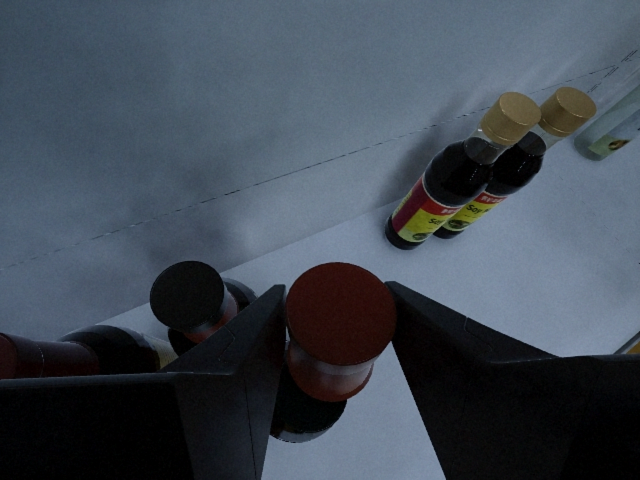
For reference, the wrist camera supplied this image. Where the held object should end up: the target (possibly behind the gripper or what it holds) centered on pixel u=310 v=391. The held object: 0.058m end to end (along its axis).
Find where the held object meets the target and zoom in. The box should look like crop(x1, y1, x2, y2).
crop(210, 250, 430, 470)
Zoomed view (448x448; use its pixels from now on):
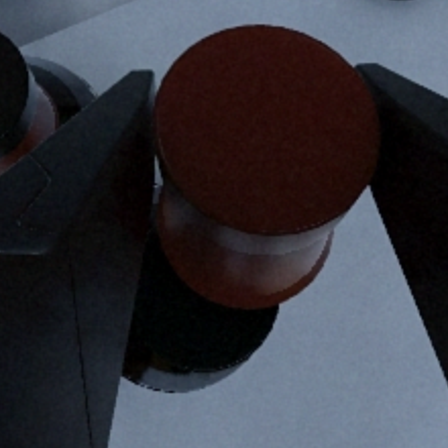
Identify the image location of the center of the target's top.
(205,287)
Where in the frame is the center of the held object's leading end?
(245,213)
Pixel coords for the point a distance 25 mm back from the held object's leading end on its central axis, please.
(254,183)
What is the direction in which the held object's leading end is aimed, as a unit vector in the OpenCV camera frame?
[-0.04, 0.55, 0.84]
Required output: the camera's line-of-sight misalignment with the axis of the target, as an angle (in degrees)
7
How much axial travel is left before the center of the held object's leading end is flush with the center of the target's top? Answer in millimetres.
Can't tell exactly when looking along the axis: roughly 3 to 19 mm. A side view would help.
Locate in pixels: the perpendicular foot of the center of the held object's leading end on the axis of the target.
(208,288)
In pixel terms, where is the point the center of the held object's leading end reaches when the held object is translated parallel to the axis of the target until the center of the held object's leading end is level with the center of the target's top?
(241,215)
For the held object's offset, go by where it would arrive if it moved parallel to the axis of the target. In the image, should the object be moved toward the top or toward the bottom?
Bottom
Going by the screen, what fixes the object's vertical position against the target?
Bring it lower
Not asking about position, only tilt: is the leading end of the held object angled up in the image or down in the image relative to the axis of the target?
down
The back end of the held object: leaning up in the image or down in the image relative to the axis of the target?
up
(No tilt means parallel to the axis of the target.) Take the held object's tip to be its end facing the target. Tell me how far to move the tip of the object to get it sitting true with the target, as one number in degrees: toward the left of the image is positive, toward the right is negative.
6°
